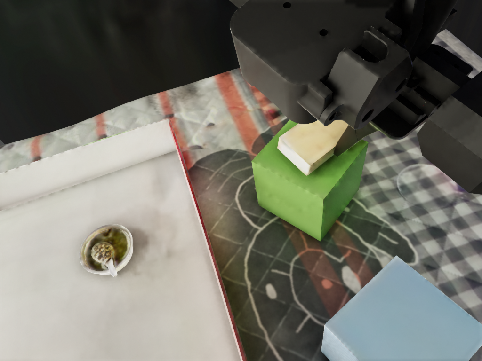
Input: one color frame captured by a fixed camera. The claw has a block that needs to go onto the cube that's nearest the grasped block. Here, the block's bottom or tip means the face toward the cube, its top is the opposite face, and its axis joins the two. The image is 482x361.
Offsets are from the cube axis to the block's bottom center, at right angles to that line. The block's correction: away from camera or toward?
Toward the camera.
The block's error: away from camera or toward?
Away from the camera.
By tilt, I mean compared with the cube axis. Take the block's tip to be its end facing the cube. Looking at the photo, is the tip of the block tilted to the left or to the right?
To the left.
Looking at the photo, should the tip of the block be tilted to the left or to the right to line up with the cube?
To the right.
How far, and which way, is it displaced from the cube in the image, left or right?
8 mm right
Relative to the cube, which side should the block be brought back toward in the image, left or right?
Left
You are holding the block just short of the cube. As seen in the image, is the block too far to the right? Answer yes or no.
Yes
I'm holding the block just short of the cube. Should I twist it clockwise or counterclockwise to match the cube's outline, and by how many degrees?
Counterclockwise, 11 degrees.
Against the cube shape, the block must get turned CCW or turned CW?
CCW
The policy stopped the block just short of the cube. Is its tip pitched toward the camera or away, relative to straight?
Its tip is pitched away from the camera.
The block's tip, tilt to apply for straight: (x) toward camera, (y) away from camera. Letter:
x
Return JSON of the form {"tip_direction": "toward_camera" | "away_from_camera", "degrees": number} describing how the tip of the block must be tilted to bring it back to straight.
{"tip_direction": "toward_camera", "degrees": 6}
